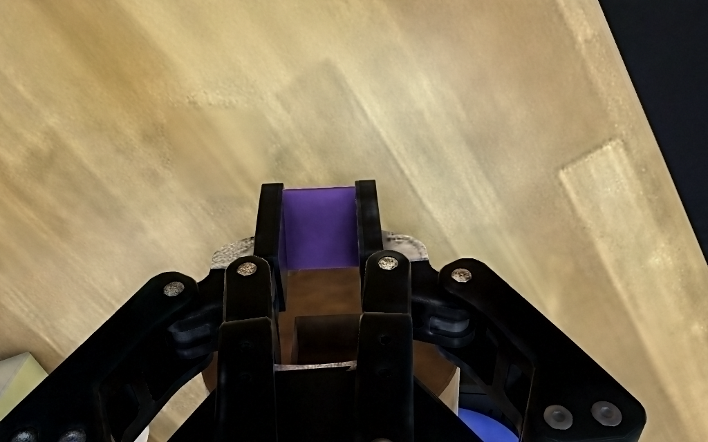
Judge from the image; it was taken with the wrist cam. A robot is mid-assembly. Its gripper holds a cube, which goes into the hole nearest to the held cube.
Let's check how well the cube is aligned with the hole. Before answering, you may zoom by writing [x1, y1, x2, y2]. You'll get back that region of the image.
[190, 130, 470, 410]
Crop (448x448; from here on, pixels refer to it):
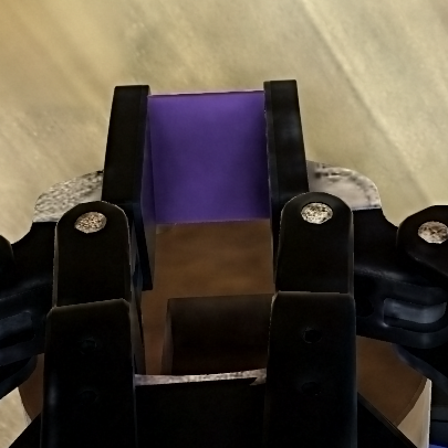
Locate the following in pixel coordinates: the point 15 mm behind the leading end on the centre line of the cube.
(211, 142)
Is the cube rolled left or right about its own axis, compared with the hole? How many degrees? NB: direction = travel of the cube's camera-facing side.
2° right
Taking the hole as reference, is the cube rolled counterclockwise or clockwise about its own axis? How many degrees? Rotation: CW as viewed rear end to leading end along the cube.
2° counterclockwise
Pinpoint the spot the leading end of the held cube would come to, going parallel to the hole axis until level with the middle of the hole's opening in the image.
(224, 333)
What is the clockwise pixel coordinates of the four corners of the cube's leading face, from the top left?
(157, 208), (272, 203), (278, 219), (148, 225)
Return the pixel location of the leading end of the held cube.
(214, 213)
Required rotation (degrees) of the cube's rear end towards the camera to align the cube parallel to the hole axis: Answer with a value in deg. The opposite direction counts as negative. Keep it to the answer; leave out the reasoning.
25
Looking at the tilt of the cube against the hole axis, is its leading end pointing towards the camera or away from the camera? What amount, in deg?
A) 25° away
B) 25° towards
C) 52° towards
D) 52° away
B
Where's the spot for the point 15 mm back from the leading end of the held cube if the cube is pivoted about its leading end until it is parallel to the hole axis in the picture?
(209, 151)
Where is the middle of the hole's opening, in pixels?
(224, 332)
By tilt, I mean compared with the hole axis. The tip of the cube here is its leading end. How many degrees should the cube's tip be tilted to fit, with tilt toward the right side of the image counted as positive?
2°
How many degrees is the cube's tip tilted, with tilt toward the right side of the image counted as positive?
-2°
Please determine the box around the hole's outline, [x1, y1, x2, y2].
[159, 292, 288, 377]
